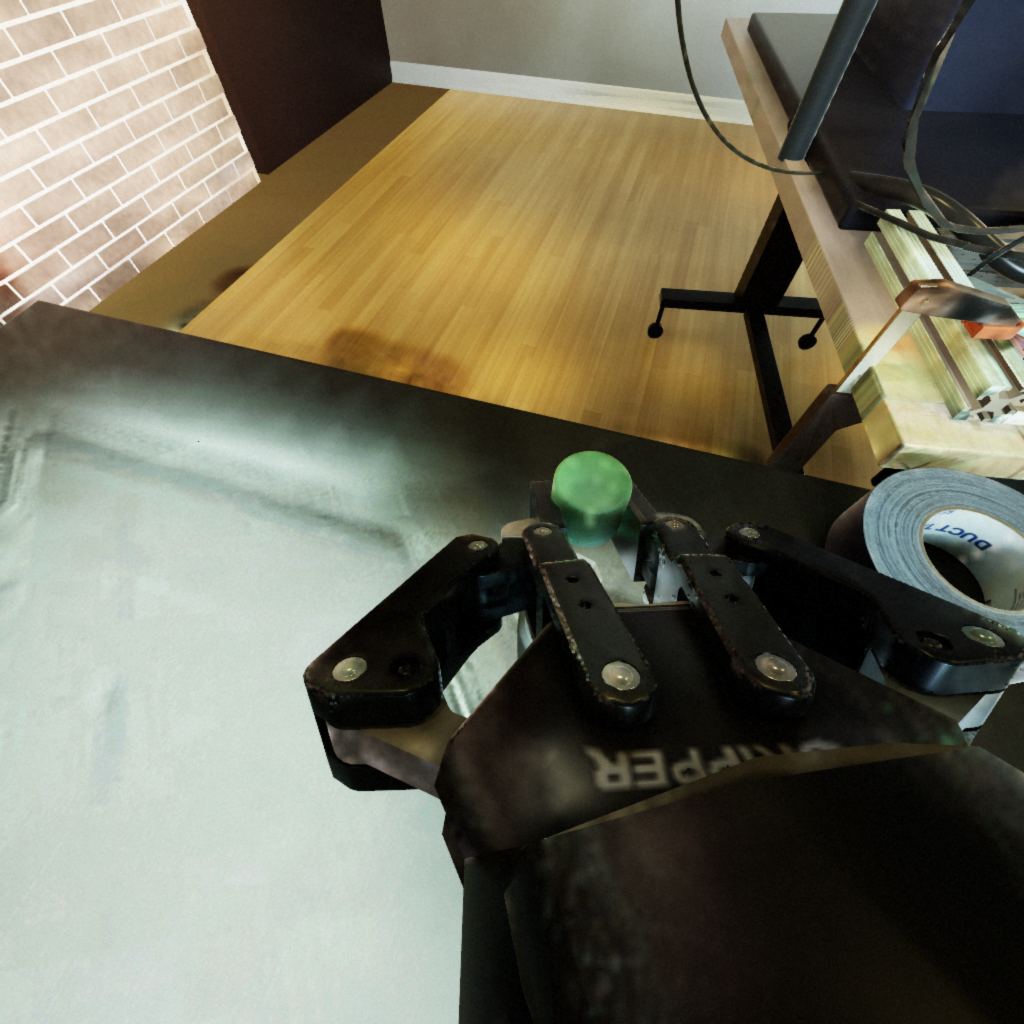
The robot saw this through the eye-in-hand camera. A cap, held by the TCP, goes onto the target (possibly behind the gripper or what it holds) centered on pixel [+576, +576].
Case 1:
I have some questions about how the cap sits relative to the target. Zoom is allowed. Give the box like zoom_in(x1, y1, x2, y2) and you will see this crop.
zoom_in(470, 410, 670, 610)
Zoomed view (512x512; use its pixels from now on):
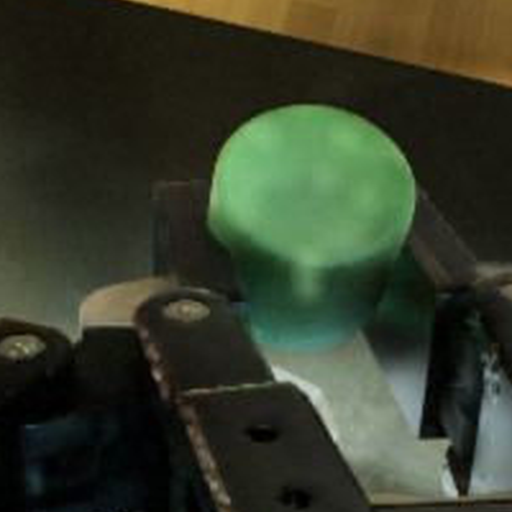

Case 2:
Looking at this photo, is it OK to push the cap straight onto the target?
No. Move the cap 3.4 mm right and 9.8 mm closer to the camera. Then push it straight on.
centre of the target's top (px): [272, 425]
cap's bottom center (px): [291, 273]
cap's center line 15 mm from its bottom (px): [307, 214]
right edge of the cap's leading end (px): [378, 297]
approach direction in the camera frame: [0.01, 0.52, 0.86]
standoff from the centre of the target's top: 30.1 mm
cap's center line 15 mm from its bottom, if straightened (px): [306, 215]
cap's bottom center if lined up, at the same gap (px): [298, 339]
